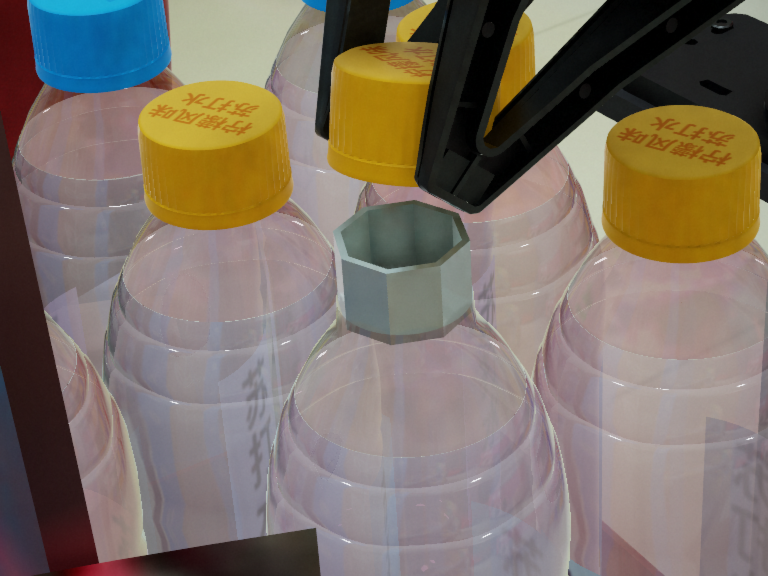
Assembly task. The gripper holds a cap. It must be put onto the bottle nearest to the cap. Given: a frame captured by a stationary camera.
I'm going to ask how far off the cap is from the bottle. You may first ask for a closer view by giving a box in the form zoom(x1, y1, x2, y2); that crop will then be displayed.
zoom(250, 20, 630, 400)
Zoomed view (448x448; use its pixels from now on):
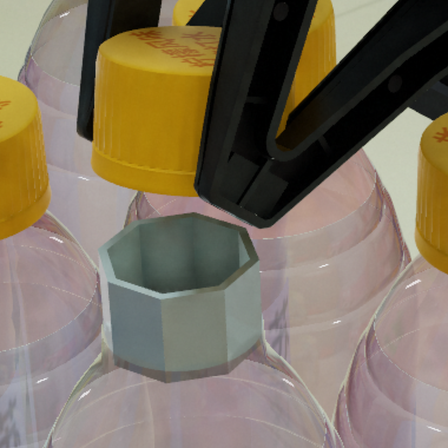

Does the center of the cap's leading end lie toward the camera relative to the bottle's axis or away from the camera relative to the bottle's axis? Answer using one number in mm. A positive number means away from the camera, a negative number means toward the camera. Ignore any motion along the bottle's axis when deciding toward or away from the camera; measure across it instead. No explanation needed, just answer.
+2

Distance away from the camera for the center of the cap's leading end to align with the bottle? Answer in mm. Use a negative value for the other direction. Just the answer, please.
-2

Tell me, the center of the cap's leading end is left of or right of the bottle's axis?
Right

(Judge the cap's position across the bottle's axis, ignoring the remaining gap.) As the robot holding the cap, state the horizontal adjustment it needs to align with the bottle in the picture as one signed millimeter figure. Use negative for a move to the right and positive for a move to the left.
+3 mm

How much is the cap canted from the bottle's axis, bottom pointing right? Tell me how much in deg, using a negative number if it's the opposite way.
-5

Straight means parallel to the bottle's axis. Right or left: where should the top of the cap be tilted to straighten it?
left

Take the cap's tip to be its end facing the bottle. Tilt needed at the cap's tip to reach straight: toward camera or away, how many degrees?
Away, 13°

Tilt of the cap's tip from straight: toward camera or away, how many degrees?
Toward, 13°
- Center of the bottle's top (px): x=177, y=254
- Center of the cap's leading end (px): x=192, y=166
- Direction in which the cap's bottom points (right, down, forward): [-0.03, 0.94, 0.34]
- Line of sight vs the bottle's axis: 58°
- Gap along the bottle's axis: 15 mm
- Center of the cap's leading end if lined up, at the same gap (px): x=173, y=174
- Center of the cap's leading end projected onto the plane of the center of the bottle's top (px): x=196, y=246
